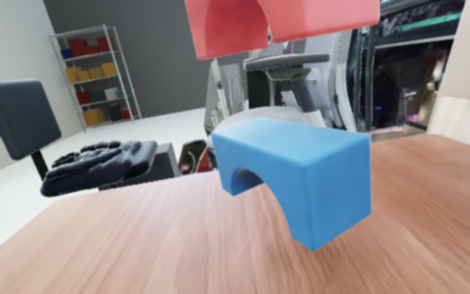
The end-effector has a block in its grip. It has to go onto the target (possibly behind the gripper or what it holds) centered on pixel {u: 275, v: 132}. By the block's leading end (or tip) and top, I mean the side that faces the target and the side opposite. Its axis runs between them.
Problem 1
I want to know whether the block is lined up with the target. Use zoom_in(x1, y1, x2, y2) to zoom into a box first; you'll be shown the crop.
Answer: zoom_in(130, 0, 420, 290)
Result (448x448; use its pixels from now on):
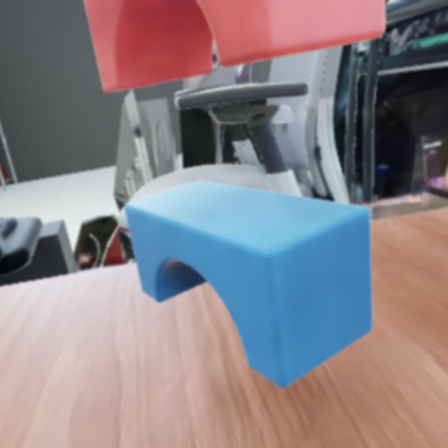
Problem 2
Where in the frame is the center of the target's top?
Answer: (223, 204)
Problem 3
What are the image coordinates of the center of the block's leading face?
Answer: (216, 71)
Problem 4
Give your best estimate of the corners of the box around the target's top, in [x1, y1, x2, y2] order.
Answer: [121, 179, 374, 253]
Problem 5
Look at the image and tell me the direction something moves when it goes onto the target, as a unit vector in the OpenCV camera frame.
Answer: [0.18, 0.93, 0.31]
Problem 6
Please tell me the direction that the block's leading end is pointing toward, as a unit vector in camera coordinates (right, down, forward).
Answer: [0.18, 0.93, 0.32]
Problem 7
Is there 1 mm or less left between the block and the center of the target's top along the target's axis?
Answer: No
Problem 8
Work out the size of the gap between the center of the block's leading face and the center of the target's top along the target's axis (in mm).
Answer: 31.0 mm
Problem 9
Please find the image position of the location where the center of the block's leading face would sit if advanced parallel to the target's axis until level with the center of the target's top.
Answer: (233, 204)
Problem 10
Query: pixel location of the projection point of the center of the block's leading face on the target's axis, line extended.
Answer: (205, 73)
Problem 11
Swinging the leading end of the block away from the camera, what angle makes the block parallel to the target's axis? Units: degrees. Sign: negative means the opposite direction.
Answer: -1
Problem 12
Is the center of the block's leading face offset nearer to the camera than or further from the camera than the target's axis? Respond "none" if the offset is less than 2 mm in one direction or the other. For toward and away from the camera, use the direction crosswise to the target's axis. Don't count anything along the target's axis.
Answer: none
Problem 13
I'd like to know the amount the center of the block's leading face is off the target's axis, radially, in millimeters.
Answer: 2.6 mm
